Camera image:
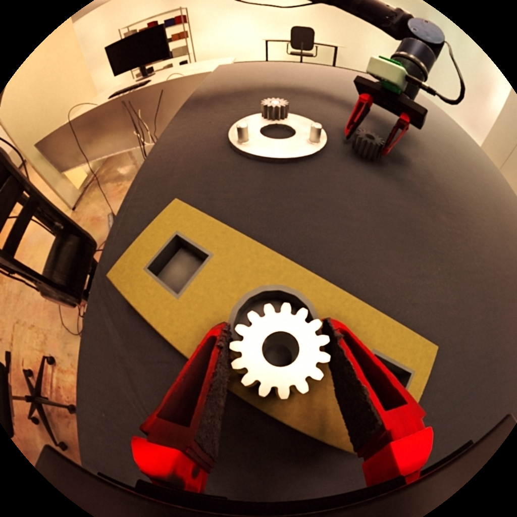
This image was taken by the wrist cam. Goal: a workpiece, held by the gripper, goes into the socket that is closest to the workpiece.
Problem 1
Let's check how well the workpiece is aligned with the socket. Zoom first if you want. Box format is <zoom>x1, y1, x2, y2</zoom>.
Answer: <zoom>180, 250, 390, 460</zoom>
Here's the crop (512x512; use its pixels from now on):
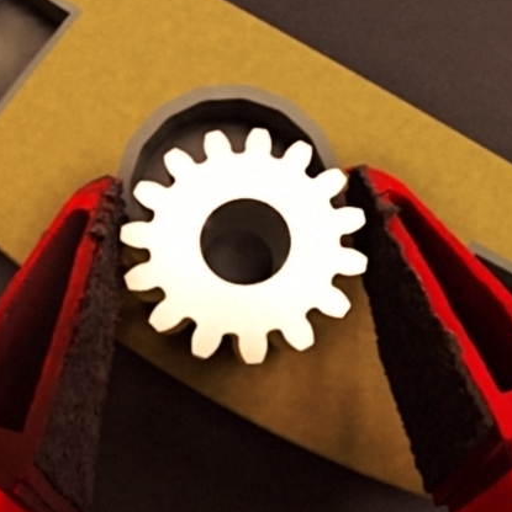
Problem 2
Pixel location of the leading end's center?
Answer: x=237, y=263
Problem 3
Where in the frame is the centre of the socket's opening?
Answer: x=229, y=192
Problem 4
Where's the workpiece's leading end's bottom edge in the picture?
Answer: x=239, y=361
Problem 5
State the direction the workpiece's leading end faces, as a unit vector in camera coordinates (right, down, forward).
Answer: [0.03, 0.59, 0.81]
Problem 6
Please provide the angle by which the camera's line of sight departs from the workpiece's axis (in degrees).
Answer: 9.3 degrees
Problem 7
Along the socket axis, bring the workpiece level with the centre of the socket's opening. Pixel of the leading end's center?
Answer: x=236, y=263
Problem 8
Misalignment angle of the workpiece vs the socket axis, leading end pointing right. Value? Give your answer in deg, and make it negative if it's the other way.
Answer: 0.0
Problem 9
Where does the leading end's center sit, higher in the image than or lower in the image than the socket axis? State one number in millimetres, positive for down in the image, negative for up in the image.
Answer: 16.2
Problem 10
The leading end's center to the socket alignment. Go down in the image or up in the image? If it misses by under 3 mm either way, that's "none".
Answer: up
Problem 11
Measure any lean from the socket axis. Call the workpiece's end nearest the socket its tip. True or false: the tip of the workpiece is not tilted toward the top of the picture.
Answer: True
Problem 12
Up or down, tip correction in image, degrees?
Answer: Up 8.6°
